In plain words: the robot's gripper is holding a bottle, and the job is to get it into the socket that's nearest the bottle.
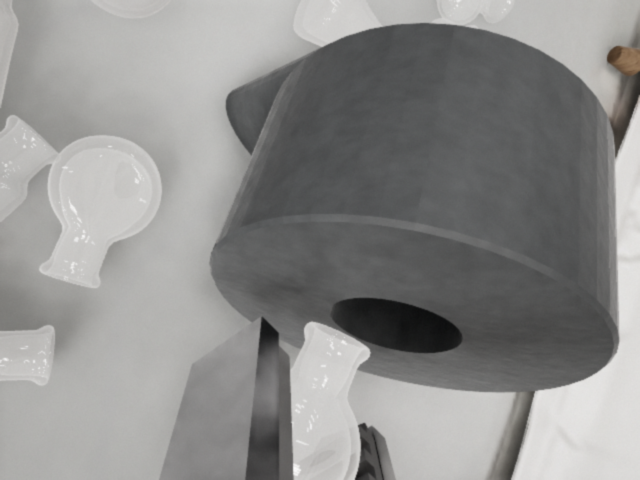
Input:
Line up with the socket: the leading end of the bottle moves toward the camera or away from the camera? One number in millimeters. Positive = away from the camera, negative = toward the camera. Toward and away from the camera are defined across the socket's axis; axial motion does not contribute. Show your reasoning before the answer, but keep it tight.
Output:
Leading end at (339, 335), socket at (394, 327)
Gap along the axis ≈ 4.4 mm
Pushed straight in, it lands at (346, 307)
Its miss has a component of 8.9 px toward the camera
Scale that way ≈ 2.42 px/mm
Offset = 8.9 / 2.42 = 3.7 mm
=> 3.7
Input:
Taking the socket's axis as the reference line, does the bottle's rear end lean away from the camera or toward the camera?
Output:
away
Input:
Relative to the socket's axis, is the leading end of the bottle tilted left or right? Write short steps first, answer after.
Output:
Leading end at (339, 335)
10 mm back along its center line: (310, 402)
If it were straight, that would be at (322, 405)
The difference has a component of 13.0 px left
At about 7.4 px/mm, that's 13.0 / 7.4 = 1.8 mm
Its rear end leans asin(1.8 / 10) = 10° that way, so its leading end points right
=> right
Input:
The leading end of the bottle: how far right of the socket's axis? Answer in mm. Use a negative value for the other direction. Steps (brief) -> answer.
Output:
Leading end at (339, 335), socket at (394, 327)
Gap along the axis ≈ 4.4 mm
Pushed straight in, it lands at (346, 307)
Its miss has a component of 50.7 px left
Scale that way ≈ 6.78 px/mm
Offset = 50.7 / 6.78 = 7.5 mm
=> -7.5
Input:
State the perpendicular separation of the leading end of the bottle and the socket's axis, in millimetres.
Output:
8.3 mm
